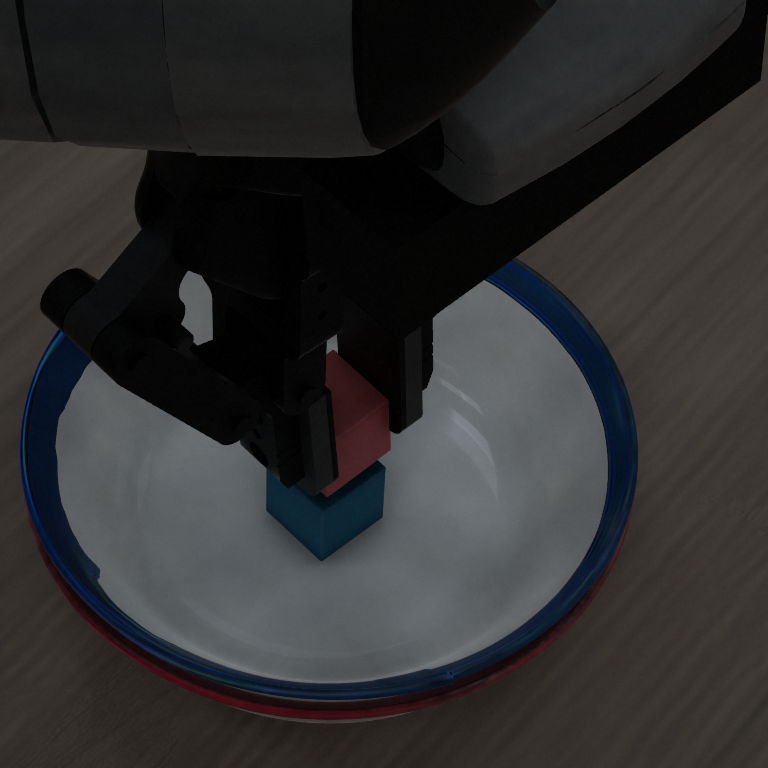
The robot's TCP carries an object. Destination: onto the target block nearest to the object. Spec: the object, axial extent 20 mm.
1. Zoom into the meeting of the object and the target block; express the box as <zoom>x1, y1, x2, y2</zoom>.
<zoom>230, 350, 440, 560</zoom>
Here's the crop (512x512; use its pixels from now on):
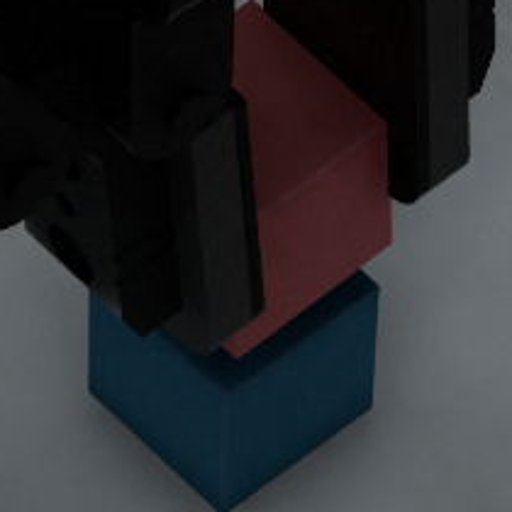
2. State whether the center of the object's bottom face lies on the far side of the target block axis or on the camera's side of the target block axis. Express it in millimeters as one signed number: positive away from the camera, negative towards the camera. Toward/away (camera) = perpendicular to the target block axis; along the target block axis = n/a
2
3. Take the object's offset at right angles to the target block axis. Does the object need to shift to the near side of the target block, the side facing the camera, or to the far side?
near
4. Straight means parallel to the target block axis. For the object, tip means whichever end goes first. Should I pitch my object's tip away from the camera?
No.
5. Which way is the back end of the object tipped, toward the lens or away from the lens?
Toward the lens
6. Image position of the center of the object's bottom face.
[247, 240]
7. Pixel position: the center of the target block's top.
[234, 276]
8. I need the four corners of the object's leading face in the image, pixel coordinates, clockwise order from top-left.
[101, 237], [258, 122], [394, 244], [237, 361]
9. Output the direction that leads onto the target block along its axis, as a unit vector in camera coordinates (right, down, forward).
[-0.03, 0.62, 0.78]
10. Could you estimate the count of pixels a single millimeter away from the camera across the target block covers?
8.3
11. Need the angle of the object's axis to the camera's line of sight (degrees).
36
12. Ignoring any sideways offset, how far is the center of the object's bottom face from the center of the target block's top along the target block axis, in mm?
3 mm
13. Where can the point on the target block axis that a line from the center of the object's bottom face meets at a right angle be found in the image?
[234, 258]
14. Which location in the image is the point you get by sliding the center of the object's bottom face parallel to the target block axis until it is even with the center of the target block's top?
[247, 259]
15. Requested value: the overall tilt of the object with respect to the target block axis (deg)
3
